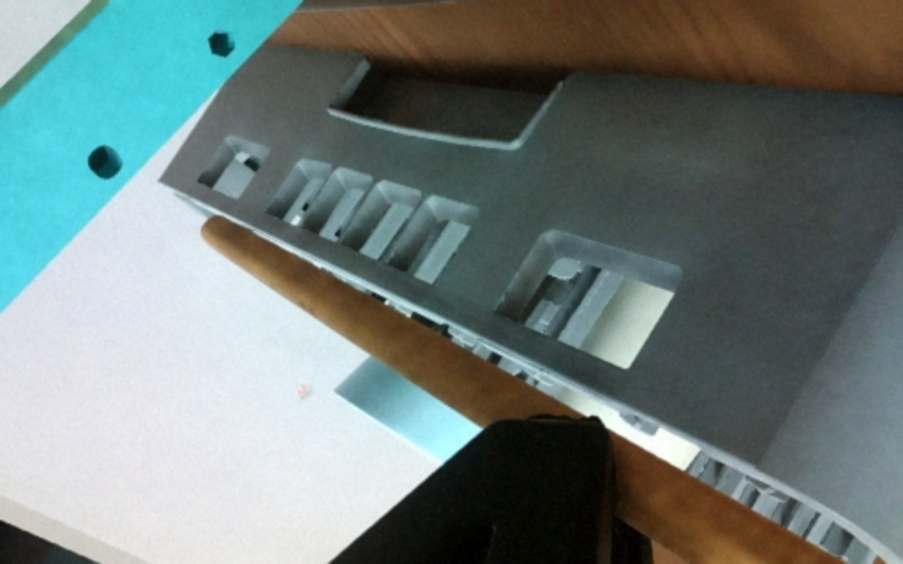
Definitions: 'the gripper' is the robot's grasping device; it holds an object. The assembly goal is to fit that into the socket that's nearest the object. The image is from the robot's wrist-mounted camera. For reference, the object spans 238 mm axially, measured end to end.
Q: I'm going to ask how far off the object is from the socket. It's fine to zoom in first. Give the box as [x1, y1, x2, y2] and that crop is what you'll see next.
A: [0, 30, 330, 360]
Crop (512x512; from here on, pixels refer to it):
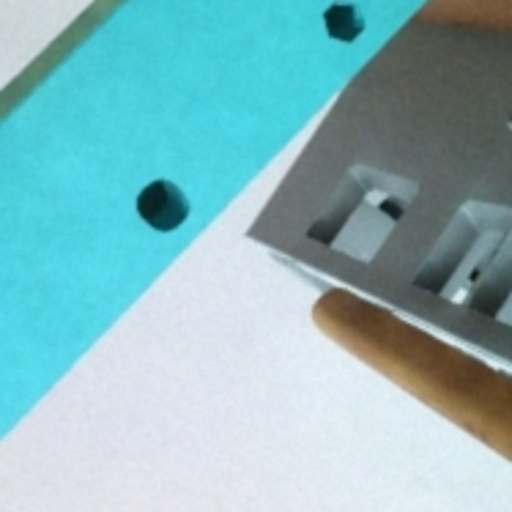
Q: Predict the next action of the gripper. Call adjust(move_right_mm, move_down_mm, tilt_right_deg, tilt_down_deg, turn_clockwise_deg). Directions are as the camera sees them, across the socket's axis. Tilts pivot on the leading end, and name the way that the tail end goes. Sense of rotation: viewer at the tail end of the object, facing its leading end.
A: adjust(5.4, 0.0, 1, -1, 0)
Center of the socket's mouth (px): [163, 205]
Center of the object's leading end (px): [335, 312]
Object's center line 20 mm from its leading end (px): [386, 343]
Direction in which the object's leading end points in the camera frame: [-0.51, -0.23, 0.83]
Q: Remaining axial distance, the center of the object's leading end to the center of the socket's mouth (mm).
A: Hard to tell when looking along the axis: roughly 116 to 150 mm. A look from the side would help.
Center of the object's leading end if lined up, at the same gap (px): [374, 308]
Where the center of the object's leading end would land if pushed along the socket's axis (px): [135, 207]
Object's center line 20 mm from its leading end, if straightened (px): [388, 340]
